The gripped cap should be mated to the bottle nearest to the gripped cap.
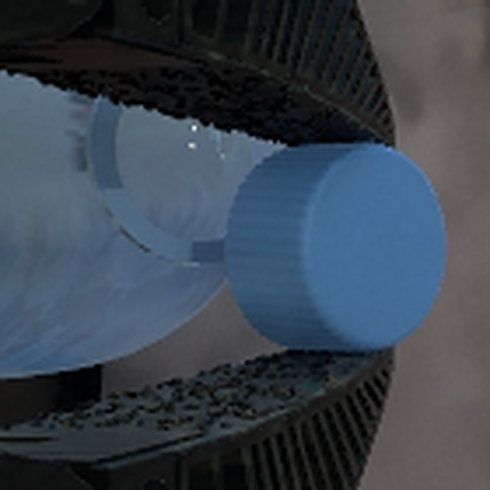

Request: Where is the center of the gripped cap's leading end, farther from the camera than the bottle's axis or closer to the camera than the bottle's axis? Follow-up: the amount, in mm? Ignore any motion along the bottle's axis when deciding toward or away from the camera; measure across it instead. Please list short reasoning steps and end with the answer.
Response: Leading end at (306, 247), bottle at (242, 148)
Gap along the axis ≈ 5.3 mm
Pushed straight on, it lands at (281, 251)
Its miss has a component of 16.6 px farther from the camera
Scale that way ≈ 5.55 px/mm
Offset = 16.6 / 5.55 = 3.0 mm
Answer: Farther, 3.0 mm

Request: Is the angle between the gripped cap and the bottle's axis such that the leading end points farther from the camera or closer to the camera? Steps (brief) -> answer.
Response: If it were straight, the gripped cap would be seen about 43° from end-on
It's seen about 46° from end-on
Its tail end leans 46 - 43 = 3° farther from the camera, so its leading end points closer to the camera
Answer: Closer

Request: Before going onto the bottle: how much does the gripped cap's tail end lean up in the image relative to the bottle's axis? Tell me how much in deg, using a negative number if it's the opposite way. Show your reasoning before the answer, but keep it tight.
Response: Leading end at (306, 247)
10 mm back along its center line: (360, 246)
If it were straight, that would be at (357, 240)
The difference has a component of 7.2 px down in the image
At about 6.87 px/mm, that's 7.2 / 6.87 = 1.0 mm
Its tail end leans asin(1.0 / 10) = 6° that way, so its leading end points up in the image
Answer: -6

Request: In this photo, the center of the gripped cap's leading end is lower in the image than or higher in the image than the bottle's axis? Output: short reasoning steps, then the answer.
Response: Leading end at (306, 247), bottle at (242, 148)
Gap along the axis ≈ 5.3 mm
Pushed straight on, it lands at (281, 251)
Its miss has a component of 107.7 px down in the image
Scale that way ≈ 6.76 px/mm
Offset = 107.7 / 6.76 = 15.9 mm
Answer: Lower

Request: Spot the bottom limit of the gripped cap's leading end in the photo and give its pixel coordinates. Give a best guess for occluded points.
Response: (319, 347)

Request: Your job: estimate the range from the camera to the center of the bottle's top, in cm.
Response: 20.8 cm

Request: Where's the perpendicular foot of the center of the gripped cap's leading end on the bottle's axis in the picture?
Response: (268, 143)
